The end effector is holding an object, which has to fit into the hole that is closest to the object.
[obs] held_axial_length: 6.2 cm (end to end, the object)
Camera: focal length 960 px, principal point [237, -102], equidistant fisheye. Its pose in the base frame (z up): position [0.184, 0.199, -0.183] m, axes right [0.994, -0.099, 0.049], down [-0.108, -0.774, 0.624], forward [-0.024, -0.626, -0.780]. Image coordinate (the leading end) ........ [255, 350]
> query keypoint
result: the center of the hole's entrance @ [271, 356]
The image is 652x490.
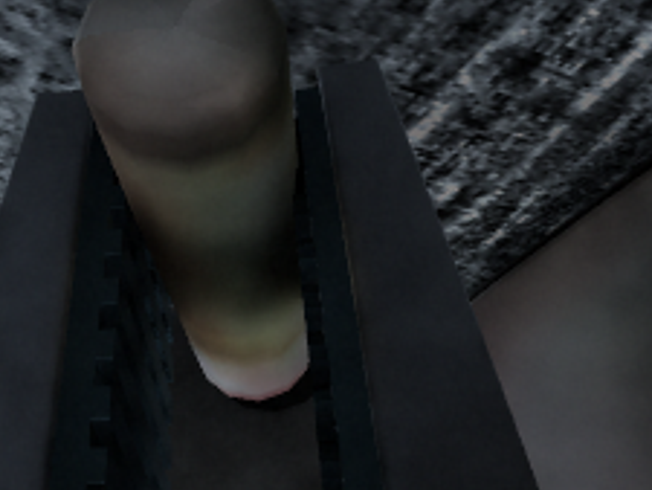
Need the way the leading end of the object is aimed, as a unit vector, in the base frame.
[0.00, -0.99, -0.12]

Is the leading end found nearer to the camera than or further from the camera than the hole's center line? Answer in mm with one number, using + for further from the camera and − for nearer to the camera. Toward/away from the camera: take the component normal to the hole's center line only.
-0.6

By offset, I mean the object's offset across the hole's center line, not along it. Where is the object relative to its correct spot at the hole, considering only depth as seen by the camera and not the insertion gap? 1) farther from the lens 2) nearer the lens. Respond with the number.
2

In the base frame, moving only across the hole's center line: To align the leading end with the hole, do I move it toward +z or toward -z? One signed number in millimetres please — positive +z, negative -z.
-0.8

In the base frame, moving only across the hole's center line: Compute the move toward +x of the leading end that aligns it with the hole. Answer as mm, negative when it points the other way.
1.6

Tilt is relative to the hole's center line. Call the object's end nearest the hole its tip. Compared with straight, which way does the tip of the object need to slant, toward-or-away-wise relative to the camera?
Toward the camera

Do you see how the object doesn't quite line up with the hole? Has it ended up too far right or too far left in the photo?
It's ended up too far left.

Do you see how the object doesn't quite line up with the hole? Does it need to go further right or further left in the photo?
It needs to go further right.

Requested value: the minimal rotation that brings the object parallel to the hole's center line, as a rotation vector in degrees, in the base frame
[-7, 0, 0]

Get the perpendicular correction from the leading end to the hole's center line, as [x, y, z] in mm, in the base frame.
[1.6, 0.0, -0.8]

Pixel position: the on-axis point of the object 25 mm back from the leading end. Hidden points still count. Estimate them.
[234, 269]

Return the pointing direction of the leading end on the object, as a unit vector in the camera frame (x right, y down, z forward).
[0.09, 0.69, 0.71]

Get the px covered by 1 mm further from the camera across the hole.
7.6

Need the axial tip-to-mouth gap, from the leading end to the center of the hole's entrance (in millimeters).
4.0

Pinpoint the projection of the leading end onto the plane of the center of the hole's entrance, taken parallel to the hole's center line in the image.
[258, 363]
